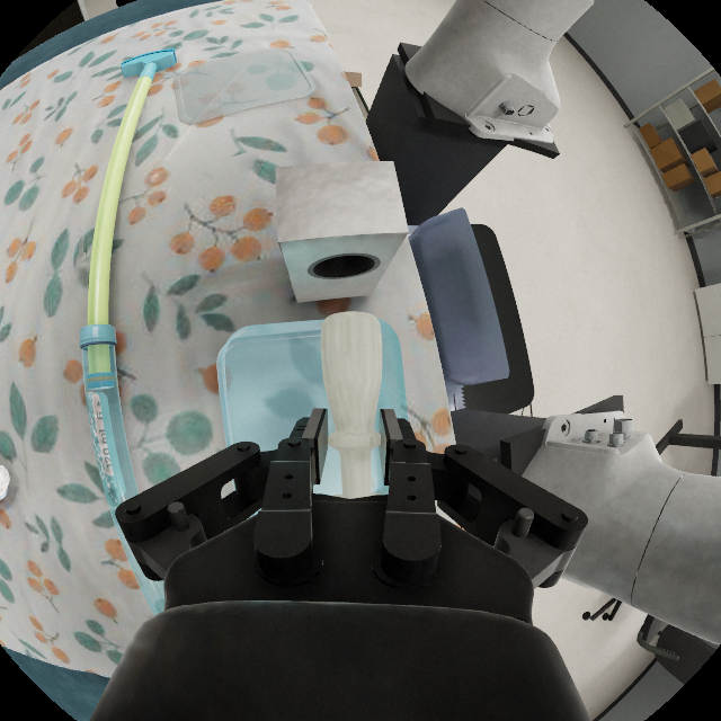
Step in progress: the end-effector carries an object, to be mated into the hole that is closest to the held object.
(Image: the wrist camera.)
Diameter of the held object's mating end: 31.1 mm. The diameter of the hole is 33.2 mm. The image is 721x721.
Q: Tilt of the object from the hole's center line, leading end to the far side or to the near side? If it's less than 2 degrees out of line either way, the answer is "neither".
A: far side

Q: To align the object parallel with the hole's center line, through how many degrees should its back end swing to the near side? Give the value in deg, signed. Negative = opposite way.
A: -8

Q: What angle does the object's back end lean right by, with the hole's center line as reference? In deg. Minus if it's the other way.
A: -5

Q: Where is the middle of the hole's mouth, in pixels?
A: (344, 267)

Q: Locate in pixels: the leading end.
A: (350, 319)

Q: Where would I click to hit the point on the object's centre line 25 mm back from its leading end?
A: (352, 367)

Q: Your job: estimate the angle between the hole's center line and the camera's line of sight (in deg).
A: 70 degrees

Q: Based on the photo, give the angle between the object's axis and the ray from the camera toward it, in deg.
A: 72 degrees

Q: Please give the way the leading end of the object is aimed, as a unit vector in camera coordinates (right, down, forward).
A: [-0.04, -0.98, 0.18]

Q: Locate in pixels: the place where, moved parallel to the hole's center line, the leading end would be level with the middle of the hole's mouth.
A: (344, 267)

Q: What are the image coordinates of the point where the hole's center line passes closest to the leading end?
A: (350, 319)
